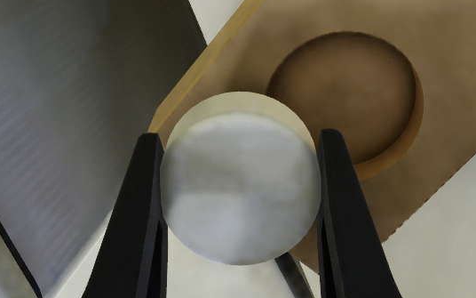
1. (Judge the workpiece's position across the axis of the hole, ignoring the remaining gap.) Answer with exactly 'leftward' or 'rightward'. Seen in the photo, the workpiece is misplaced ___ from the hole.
leftward
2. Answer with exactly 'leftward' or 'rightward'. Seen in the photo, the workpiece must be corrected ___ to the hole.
rightward
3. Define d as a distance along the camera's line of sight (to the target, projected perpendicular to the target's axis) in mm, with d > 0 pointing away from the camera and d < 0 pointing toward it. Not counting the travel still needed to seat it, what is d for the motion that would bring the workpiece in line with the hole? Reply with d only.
-4
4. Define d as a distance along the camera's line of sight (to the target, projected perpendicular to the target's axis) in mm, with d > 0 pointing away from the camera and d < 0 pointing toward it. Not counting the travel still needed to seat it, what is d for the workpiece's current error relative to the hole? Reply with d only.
4
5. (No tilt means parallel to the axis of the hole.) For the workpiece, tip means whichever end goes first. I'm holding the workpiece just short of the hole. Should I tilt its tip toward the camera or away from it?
Toward the camera.
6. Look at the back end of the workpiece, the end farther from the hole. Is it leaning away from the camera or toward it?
Toward it
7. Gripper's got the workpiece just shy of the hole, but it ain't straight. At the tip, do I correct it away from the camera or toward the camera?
Toward
